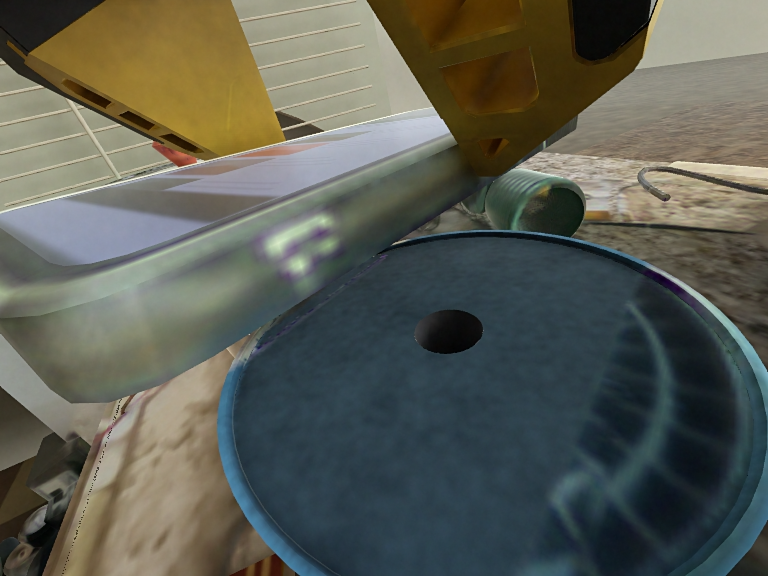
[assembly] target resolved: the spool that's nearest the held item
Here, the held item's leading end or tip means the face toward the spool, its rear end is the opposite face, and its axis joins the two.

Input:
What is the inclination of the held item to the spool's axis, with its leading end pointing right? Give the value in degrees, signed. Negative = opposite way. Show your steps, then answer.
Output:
Leading end at [375, 177]
10 mm back along its center line: [370, 142]
If it were straight, that would be at [368, 143]
The difference has a component of 1.8 px right
At about 3.37 px/mm, that's 1.8 / 3.37 = 0.5 mm
Its rear end leans asin(0.5 / 10) = 3° that way, so its leading end points left
Final answer: -3

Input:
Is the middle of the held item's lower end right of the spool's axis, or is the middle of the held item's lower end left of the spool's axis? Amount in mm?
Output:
13.1 mm left

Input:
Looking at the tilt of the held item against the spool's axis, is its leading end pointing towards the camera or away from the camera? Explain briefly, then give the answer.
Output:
Leading end at [375, 177]
10 mm back along its center line: [370, 142]
If it were straight, that would be at [368, 143]
The difference has a component of 0.2 px away from the camera
At about 0.52 px/mm, that's 0.2 / 0.52 = 0.4 mm
Its rear end leans asin(0.4 / 10) = 2° that way, so its leading end points towards the camera
Final answer: towards

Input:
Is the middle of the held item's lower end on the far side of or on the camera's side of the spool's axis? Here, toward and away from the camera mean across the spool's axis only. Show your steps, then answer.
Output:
Leading end at [375, 177], spool at [446, 328]
Gap along the axis ≈ 40.4 mm
Pushed straight on, it lands at [398, 285]
Its miss has a component of 50.0 px away from the camera
Scale that way ≈ 1.72 px/mm
Offset = 50.0 / 1.72 = 29.1 mm
Final answer: far side

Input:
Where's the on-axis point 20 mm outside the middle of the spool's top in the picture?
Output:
[438, 270]

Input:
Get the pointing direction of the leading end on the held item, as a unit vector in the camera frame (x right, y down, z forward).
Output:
[0.15, 0.86, 0.48]
